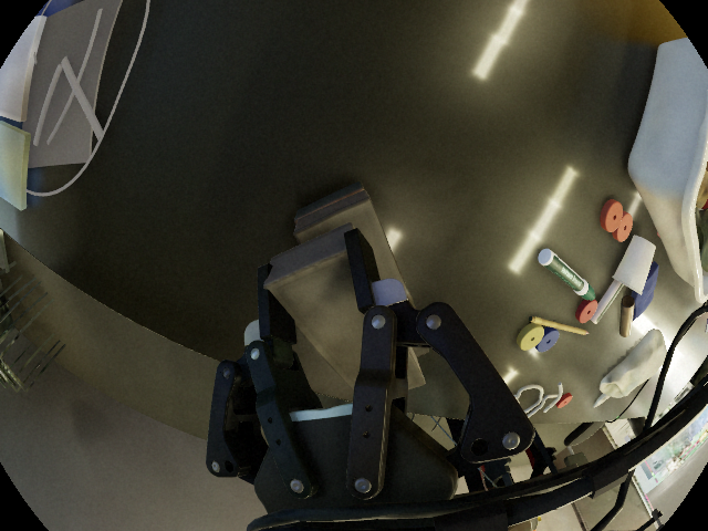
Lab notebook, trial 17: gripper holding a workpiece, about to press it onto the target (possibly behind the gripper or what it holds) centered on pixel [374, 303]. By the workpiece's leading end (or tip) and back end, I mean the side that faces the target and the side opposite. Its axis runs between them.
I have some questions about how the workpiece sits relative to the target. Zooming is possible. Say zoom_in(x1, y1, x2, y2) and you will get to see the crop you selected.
zoom_in(180, 180, 470, 470)
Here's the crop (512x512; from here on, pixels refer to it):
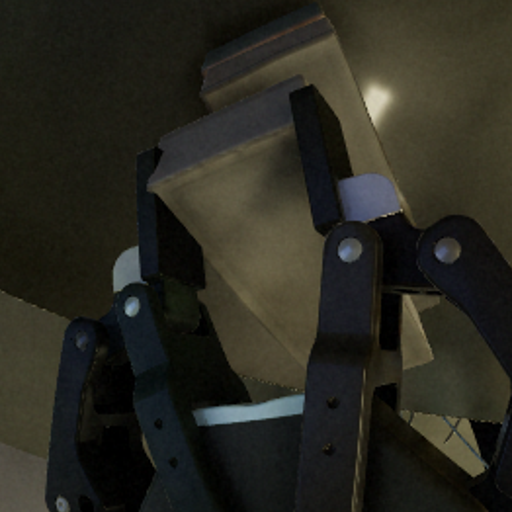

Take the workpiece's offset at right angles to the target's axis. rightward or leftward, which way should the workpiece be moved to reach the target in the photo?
rightward
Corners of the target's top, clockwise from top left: [197, 93], [338, 30], [444, 303], [342, 341]
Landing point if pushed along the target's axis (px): [311, 231]

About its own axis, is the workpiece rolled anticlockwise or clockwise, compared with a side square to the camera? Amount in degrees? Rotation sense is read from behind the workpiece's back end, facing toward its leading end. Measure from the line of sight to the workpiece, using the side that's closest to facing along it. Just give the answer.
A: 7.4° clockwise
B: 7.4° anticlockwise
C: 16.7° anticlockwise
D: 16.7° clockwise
C
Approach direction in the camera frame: [-0.07, -0.46, 0.89]
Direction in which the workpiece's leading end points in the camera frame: [-0.10, -0.55, 0.83]
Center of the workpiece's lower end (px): [312, 244]
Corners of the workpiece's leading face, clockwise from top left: [158, 136], [301, 70], [417, 312], [319, 347]

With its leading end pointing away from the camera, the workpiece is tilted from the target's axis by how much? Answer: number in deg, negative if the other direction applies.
-6.6

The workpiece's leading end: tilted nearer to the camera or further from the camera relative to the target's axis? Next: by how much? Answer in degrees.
Nearer, 6.6°
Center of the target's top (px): [342, 217]
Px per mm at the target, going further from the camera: 2.2

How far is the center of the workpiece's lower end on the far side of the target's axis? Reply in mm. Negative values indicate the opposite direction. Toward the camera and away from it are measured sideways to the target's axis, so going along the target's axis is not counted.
4

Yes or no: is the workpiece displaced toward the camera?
No
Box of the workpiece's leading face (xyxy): [158, 70, 417, 347]
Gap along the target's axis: 8 mm
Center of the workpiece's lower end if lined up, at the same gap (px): [345, 229]
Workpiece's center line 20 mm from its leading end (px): [319, 285]

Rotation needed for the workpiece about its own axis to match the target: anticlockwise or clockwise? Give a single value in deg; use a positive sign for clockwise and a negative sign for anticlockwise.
0.8
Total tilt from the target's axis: 6.6°
